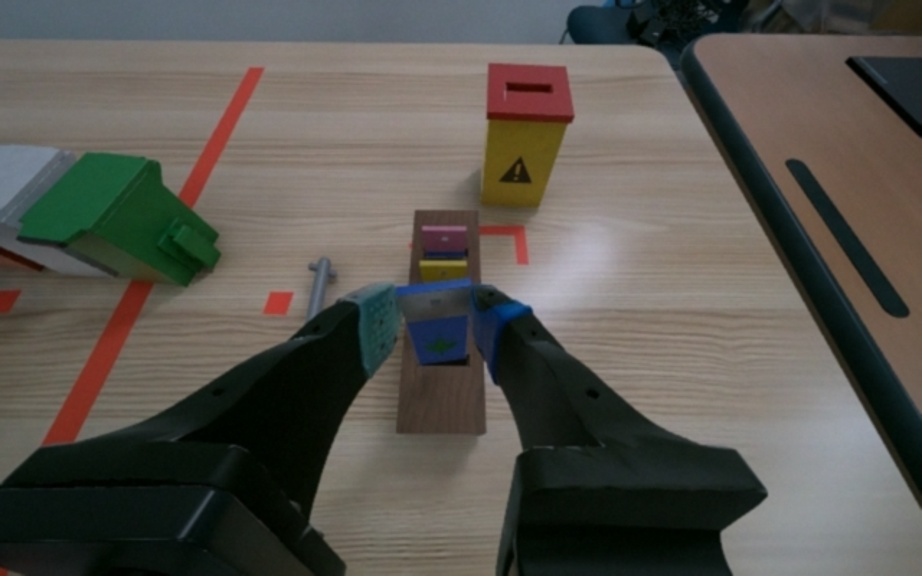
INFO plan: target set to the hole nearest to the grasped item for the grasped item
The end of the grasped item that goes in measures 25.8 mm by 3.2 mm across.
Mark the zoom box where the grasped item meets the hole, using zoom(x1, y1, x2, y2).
zoom(340, 250, 490, 400)
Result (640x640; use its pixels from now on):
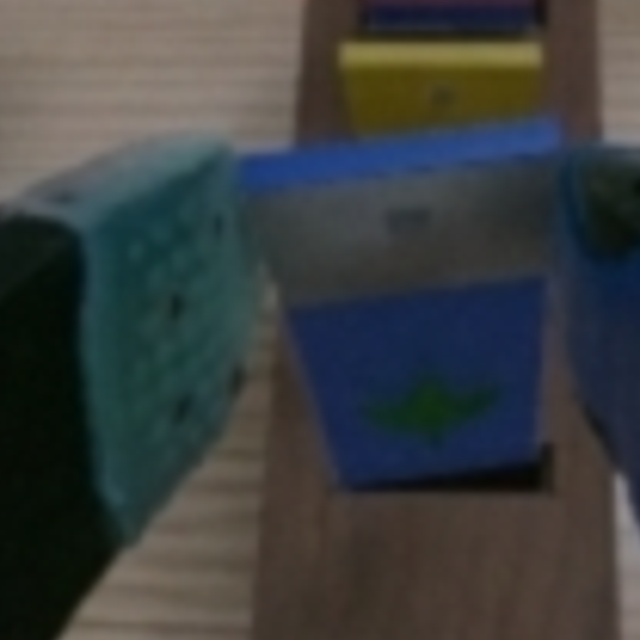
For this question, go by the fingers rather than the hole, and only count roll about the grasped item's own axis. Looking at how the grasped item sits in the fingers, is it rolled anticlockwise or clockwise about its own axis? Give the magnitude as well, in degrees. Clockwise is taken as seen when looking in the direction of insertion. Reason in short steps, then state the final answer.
Across its bottom, its midline runs from (337, 477) to (536, 448)
Square in the fingers, that would run from (337, 462) to (537, 463)
So it's rolled about 8° anticlockwise
=> anticlockwise, 8 degrees
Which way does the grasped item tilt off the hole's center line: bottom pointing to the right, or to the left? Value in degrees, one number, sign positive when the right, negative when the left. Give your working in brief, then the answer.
Bottom at (437, 462)
50 mm back along its center line: (417, 293)
If it were straight, that would be at (415, 332)
The difference has a component of 1.1 px to the right
At about 10.42 px/mm, that's 1.1 / 10.42 = 0.1 mm
Its upper end leans asin(0.1 / 50) = 0° that way
=> 0
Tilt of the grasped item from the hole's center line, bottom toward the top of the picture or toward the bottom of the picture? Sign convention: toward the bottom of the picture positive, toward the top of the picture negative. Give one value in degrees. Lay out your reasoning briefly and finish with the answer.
Bottom at (437, 462)
50 mm back along its center line: (417, 293)
If it were straight, that would be at (415, 332)
The difference has a component of 39.4 px toward the top of the picture
At about 9.83 px/mm, that's 39.4 / 9.83 = 4.0 mm
Its upper end leans asin(4.0 / 50) = 5° that way, so its bottom points toward the bottom of the picture
=> 5
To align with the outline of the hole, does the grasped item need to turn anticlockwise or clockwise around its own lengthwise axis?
clockwise
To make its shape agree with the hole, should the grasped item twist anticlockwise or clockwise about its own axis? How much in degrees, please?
clockwise, 8 degrees
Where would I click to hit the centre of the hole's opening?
(439, 470)
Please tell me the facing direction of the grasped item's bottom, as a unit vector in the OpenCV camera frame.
[-0.01, 0.52, 0.85]
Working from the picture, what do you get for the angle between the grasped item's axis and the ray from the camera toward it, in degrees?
19 degrees
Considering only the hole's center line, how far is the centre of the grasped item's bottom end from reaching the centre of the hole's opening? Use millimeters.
Hard to tell from nearly end-on: about 0 to 18 mm. A look from the side would help.
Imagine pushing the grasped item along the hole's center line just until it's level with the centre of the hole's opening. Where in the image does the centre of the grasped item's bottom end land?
(438, 468)
